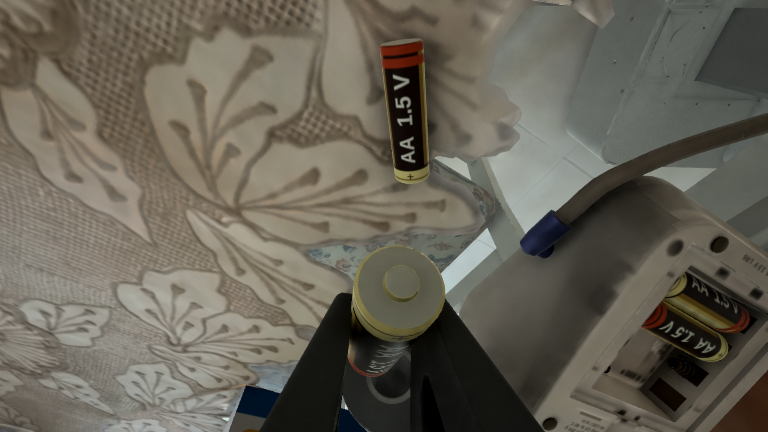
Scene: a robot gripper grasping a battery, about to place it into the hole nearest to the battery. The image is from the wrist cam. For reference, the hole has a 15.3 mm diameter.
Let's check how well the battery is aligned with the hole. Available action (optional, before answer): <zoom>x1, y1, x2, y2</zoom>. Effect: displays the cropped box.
<zoom>280, 222, 490, 432</zoom>
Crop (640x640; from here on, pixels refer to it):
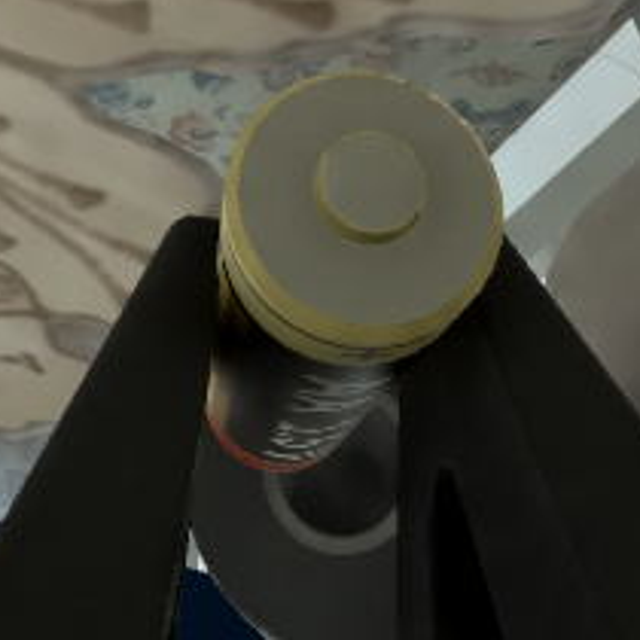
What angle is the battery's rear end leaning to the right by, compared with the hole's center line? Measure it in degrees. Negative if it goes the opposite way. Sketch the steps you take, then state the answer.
Leading end at (280, 387)
50 mm back along its center line: (373, 180)
If it were straight, that would be at (221, 111)
The difference has a component of 151.8 px to the right
At about 20.14 px/mm, that's 151.8 / 20.14 = 7.5 mm
Its rear end leans asin(7.5 / 50) = 9° that way, so its leading end points to the left
Answer: 9
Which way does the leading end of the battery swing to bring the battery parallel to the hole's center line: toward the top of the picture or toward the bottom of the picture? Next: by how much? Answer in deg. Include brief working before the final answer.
Leading end at (280, 387)
50 mm back along its center line: (373, 180)
If it were straight, that would be at (221, 111)
The difference has a component of 64.9 px toward the bottom of the picture
At about 17.99 px/mm, that's 64.9 / 17.99 = 3.6 mm
Its rear end leans asin(3.6 / 50) = 4° that way, so its leading end points toward the top of the picture
Answer: Down, 4°
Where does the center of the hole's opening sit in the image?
(341, 461)
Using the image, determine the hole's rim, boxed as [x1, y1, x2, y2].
[276, 392, 407, 536]
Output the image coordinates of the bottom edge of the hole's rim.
(342, 537)
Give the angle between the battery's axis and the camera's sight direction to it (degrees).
12°
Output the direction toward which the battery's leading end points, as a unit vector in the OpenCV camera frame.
[-0.12, 0.56, 0.82]
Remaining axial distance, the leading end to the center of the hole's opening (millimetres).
Hard to tell when looking along the axis: about 18 to 31 mm. A side view would settle it.
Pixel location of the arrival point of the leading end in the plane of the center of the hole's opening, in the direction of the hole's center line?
(294, 457)
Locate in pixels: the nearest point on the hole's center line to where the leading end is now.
(339, 392)
